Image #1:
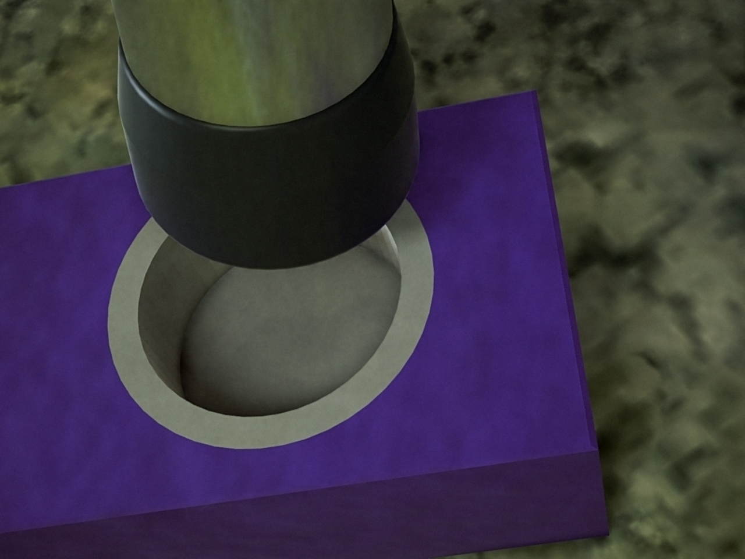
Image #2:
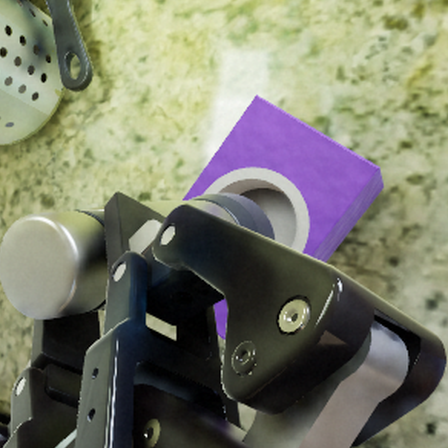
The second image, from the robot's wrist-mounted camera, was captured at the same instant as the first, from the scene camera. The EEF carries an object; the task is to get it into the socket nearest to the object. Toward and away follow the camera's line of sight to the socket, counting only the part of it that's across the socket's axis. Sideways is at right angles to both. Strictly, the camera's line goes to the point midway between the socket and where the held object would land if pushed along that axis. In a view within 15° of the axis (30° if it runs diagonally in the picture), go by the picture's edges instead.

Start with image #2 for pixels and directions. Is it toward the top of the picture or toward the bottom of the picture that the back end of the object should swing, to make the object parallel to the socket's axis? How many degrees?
up, 10°
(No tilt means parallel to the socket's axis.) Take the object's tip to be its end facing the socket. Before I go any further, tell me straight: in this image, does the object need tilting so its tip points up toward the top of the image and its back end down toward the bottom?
No
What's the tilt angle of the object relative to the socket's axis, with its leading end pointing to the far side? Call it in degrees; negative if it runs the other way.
-1
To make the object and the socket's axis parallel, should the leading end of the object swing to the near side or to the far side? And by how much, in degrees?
far side, 1°
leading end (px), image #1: (277, 155)
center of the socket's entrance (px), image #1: (267, 290)
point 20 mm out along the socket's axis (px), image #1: (237, 239)
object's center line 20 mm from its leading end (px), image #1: (266, 81)
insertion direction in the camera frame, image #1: [0.20, 0.49, 0.85]
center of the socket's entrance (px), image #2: (247, 226)
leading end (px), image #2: (227, 243)
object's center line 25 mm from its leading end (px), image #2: (207, 246)
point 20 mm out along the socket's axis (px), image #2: (237, 220)
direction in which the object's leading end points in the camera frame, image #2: [0.50, -0.05, 0.86]
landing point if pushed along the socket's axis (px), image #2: (245, 250)
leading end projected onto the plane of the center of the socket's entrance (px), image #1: (321, 248)
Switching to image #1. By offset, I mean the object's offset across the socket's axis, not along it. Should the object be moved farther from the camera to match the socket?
No
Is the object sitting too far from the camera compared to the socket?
Yes
